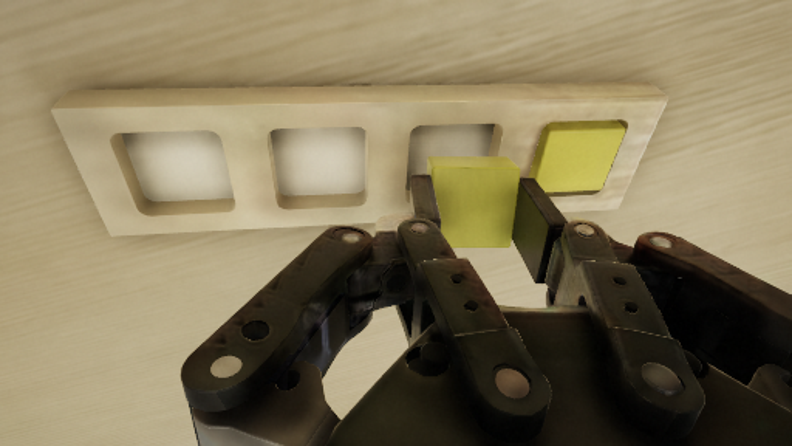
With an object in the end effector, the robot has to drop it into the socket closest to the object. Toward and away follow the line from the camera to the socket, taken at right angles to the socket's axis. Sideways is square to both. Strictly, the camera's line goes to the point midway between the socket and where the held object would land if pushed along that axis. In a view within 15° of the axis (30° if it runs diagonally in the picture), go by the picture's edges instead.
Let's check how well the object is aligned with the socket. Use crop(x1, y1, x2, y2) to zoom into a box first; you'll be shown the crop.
crop(370, 90, 560, 280)
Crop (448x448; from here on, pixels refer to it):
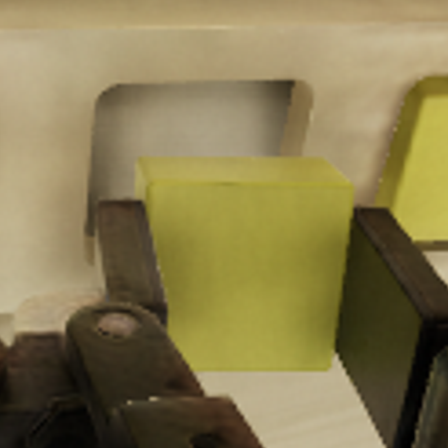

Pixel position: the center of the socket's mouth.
(194, 179)

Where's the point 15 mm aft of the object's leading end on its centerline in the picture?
(242, 277)

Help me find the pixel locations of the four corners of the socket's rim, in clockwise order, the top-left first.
(95, 84), (319, 78), (278, 260), (81, 269)

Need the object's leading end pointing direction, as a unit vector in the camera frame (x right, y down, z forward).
[-0.05, -0.37, 0.93]

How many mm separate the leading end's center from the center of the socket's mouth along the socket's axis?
8.9 mm

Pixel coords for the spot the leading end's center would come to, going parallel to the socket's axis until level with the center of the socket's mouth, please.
(211, 214)

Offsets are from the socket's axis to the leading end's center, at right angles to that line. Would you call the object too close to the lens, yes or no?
No

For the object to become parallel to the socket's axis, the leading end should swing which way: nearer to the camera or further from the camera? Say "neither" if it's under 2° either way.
nearer

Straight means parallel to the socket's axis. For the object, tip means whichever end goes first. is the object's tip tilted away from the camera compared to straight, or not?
yes

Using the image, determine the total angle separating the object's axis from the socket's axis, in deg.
19°
